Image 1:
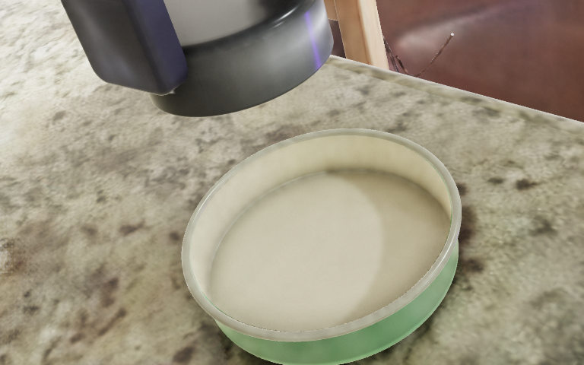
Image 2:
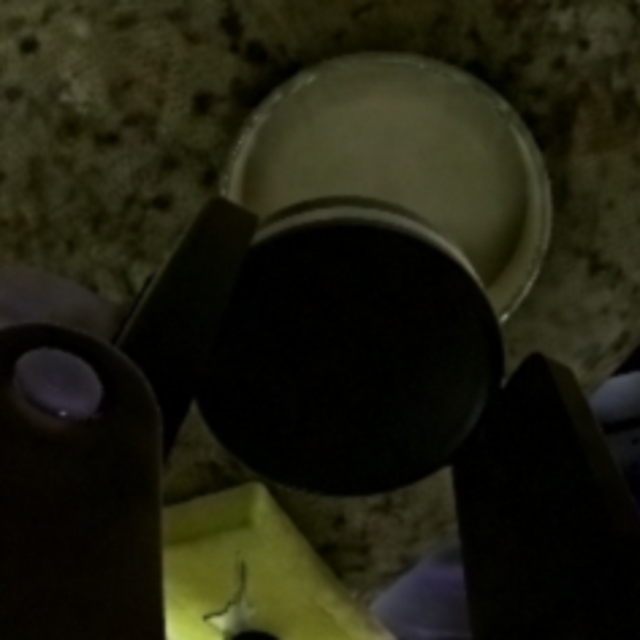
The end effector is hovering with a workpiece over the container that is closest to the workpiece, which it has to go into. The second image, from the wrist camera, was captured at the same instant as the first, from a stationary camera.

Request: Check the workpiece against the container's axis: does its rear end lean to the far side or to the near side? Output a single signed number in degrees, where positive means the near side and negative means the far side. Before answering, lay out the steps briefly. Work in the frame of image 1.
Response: Leading end at (241, 65)
10 mm back along its center line: (226, 22)
If it were straight, that would be at (226, 24)
The difference has a component of 2.4 px to the far side
At about 2.29 px/mm, that's 2.4 / 2.29 = 1.0 mm
Its rear end leans asin(1.0 / 10) = 6° that way, so its leading end points to the near side
Answer: -6

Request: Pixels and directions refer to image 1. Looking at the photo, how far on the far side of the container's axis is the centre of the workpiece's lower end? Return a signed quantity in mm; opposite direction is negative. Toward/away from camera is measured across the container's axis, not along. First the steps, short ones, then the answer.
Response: Image 1: leading end at (241, 65), container at (315, 218)
Image 2: leading end at (344, 331), container at (383, 224)
Let g be the gap along the axis, d the offset away from image 1's camera, and s the offset to the right in image 1
s ≈ -4.8 mm
In image 1 it looks 35.3 mm out along the axis: 0.73 g + 0.69 d + 0.01 s = 35.3
In image 2 it looks -5.1 mm across the axis (right is positive): 0.92 d + 0.38 s = -5.1
Solving: g = 51.8 mm, d = -3.6 mm
Answer: -3.6
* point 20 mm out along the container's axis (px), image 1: (296, 161)
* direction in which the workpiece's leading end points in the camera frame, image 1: [0.26, 0.78, 0.56]
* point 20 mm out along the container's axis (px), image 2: (382, 261)
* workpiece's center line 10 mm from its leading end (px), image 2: (346, 367)
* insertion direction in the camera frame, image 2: [-0.02, -0.35, 0.94]
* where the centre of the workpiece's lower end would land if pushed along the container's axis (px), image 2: (360, 210)
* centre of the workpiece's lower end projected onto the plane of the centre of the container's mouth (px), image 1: (301, 233)

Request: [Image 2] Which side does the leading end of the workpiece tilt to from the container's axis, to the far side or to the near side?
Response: far side

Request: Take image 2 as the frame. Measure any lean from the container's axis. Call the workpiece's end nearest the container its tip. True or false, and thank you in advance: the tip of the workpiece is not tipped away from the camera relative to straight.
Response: False
